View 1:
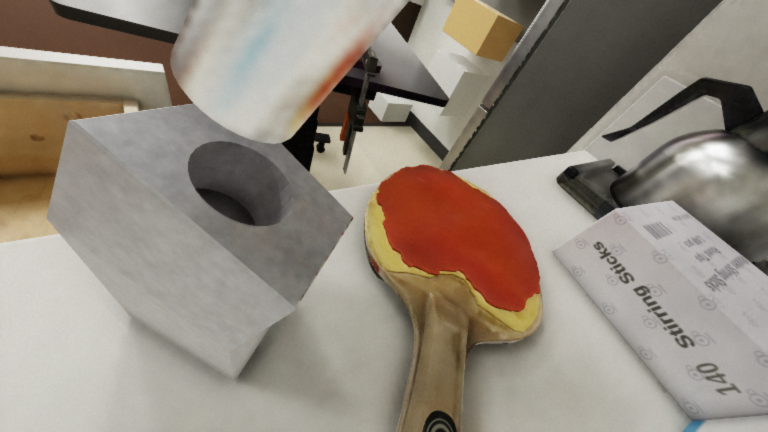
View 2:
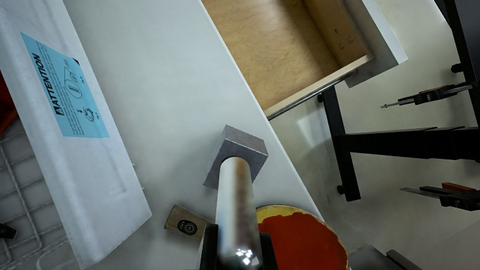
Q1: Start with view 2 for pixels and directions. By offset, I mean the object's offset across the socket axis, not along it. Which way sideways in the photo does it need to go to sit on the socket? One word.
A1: left
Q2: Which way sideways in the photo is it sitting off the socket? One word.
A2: right
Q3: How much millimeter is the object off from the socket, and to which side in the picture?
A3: 1.6 mm to the right
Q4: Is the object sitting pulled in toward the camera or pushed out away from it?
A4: Pulled in toward the camera, 11.8 mm.
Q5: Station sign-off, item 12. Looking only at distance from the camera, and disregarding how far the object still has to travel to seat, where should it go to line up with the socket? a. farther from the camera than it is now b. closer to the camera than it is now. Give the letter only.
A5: a
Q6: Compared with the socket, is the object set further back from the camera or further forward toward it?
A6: Further forward
